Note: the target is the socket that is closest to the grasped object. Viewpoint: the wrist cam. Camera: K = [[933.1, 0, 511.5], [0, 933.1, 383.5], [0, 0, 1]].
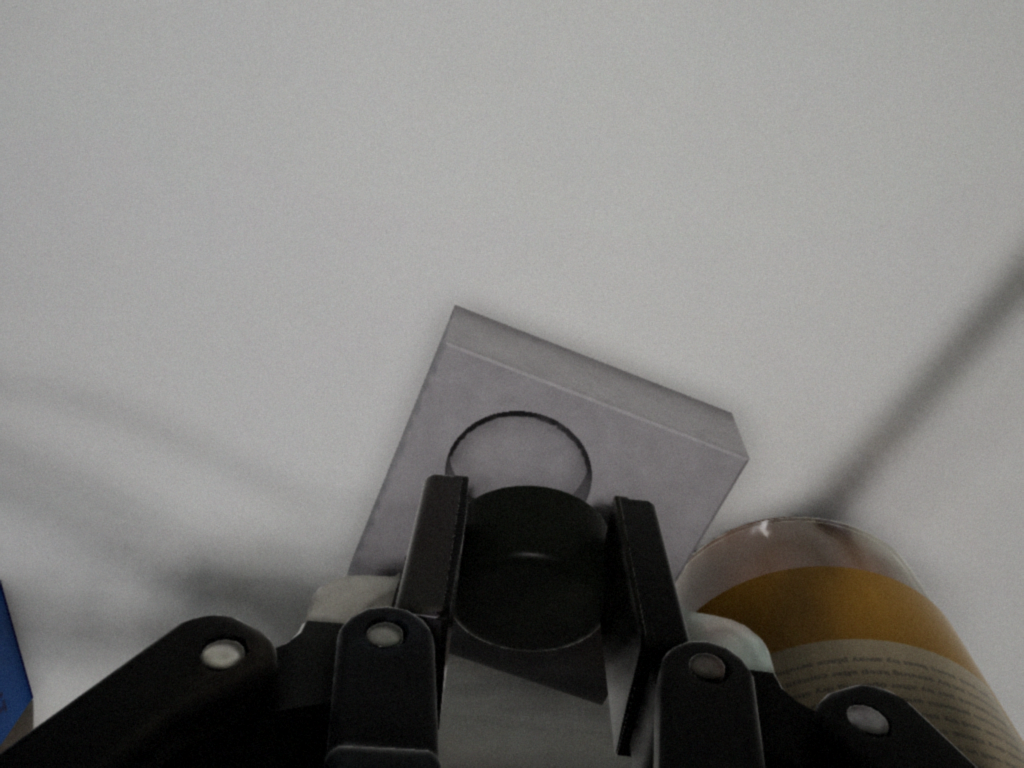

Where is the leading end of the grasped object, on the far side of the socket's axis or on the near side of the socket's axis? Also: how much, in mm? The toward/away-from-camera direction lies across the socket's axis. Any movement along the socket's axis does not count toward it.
near side, 0.4 mm
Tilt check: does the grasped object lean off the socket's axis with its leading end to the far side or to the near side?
near side
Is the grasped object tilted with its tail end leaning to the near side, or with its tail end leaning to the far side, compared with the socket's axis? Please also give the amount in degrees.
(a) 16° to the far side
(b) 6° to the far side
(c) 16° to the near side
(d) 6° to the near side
a
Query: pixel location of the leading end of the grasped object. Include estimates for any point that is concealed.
(530, 538)
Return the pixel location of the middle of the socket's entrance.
(518, 476)
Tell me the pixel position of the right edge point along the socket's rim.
(592, 480)
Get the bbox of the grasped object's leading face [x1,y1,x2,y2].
[451, 484, 610, 587]
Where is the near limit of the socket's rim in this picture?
(521, 411)
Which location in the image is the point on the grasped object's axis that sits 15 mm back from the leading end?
(526, 608)
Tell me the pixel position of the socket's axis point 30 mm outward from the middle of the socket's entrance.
(513, 565)
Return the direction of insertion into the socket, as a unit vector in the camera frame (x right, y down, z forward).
[0.04, -0.42, 0.90]
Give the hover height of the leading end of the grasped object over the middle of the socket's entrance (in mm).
22.1 mm
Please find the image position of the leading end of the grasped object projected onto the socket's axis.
(514, 539)
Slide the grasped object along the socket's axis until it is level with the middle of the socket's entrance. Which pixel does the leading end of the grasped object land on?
(532, 475)
